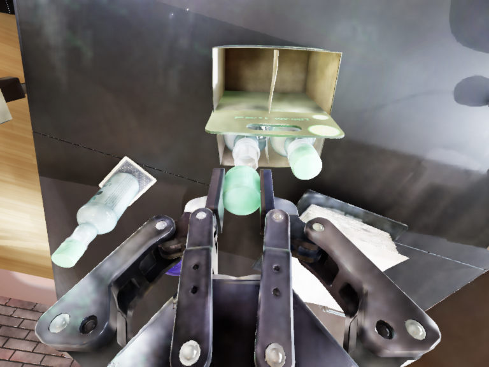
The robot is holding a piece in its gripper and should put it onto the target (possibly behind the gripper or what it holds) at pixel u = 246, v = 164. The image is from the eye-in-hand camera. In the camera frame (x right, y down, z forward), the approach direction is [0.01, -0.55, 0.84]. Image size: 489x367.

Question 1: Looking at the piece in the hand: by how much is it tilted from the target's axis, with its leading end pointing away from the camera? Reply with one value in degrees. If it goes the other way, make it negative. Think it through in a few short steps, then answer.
Leading end at (242, 180)
20 mm back along its center line: (241, 198)
If it were straight, that would be at (241, 197)
The difference has a component of 1.0 px away from the camera
At about 1.28 px/mm, that's 1.0 / 1.28 = 0.8 mm
Its back end leans asin(0.8 / 20) = 2° that way, so its leading end points towards the camera
Answer: -2

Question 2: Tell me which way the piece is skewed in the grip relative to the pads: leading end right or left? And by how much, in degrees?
0°

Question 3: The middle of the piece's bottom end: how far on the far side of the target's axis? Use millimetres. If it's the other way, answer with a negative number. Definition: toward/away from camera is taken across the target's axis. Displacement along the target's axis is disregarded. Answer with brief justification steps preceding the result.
Leading end at (242, 180), target at (246, 164)
Gap along the axis ≈ 35.2 mm
Pushed straight on, it lands at (242, 157)
Its miss has a component of 6.9 px towards the camera
Scale that way ≈ 1.06 px/mm
Offset = 6.9 / 1.06 = 6.5 mm
Answer: -6.5

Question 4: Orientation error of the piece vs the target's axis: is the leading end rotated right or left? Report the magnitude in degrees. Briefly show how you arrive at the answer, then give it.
Leading end at (242, 180)
20 mm back along its center line: (241, 198)
If it were straight, that would be at (241, 197)
The difference has a component of 0.1 px left
At about 1.6 px/mm, that's 0.1 / 1.6 = 0.1 mm
Its back end leans asin(0.1 / 20) = 0° that way
Answer: 0°

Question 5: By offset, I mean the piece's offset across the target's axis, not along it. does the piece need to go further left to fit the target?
no

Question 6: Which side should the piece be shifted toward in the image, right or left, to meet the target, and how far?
Right, 2.9 mm

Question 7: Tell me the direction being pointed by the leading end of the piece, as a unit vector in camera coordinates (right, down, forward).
[0.01, -0.58, 0.81]
